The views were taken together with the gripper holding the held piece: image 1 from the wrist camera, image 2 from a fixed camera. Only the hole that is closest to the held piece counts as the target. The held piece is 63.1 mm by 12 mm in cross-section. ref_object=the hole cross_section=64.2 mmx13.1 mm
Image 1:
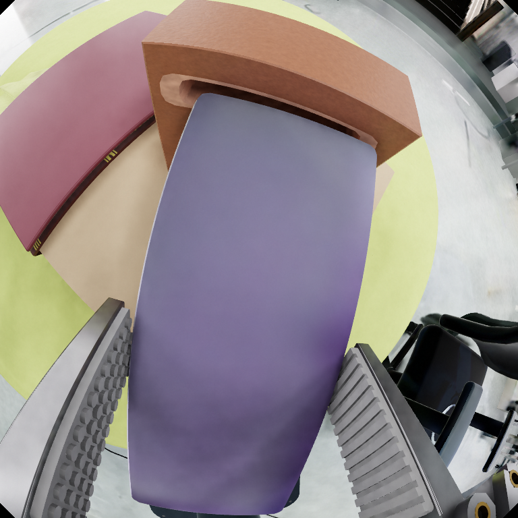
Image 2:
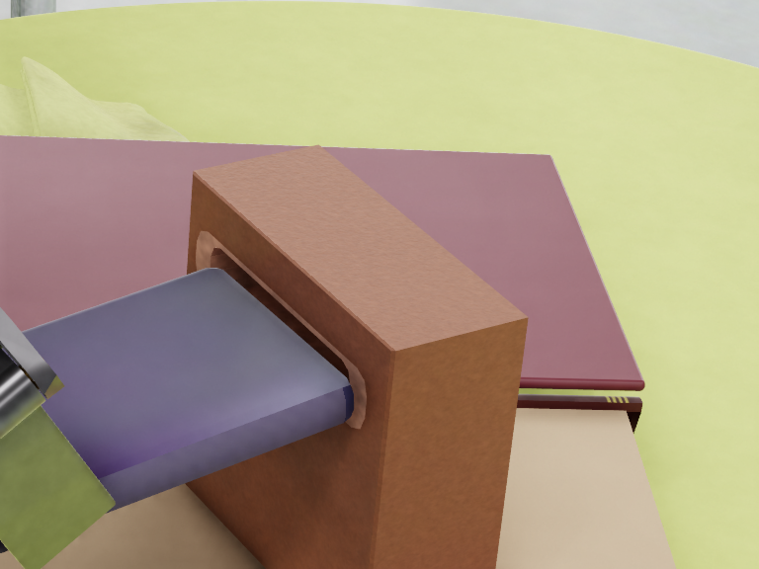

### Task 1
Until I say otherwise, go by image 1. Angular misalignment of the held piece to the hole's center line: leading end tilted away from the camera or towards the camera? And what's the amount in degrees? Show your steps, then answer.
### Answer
If it were straight, the held piece would be seen about 47° from end-on
It's seen about 53° from end-on
Its back end leans 53 - 47 = 6° away from the camera, so its leading end points towards the camera
Answer: towards, 6 degrees
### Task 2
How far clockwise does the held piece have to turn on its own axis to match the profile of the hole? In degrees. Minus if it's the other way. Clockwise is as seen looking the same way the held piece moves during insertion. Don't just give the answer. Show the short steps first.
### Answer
Across its leading end, its midline runs from [202, 97] to [370, 151]
Matched to the hole, that would run from [202, 96] to [369, 151]
So it's rolled about 1° counterclockwise
Answer: 1
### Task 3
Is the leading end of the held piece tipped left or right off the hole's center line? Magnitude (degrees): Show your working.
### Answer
Leading end at [292, 119]
50 mm back along its center line: [260, 269]
If it were straight, that would be at [263, 268]
The difference has a component of 1.5 px left
At about 3.73 px/mm, that's 1.5 / 3.73 = 0.4 mm
Its back end leans asin(0.4 / 50) = 0° that way
Answer: 0 degrees
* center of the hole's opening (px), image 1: [271, 112]
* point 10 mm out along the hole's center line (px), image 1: [265, 134]
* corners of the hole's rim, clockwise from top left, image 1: [178, 77], [365, 136], [346, 153], [180, 103]
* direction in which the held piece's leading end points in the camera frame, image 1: [0.21, -0.98, 0.06]
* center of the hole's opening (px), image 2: [277, 326]
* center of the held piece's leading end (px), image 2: [288, 337]
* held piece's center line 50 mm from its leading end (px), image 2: [97, 406]
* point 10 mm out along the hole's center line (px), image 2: [240, 335]
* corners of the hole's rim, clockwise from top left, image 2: [211, 240], [351, 368], [346, 417], [208, 287]
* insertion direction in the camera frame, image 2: [0.84, -0.20, 0.50]
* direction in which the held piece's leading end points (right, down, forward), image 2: [0.84, -0.30, 0.45]
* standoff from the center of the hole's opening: 1.3 mm
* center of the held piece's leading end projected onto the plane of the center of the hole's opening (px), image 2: [293, 336]
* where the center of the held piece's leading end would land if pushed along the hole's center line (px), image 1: [292, 117]
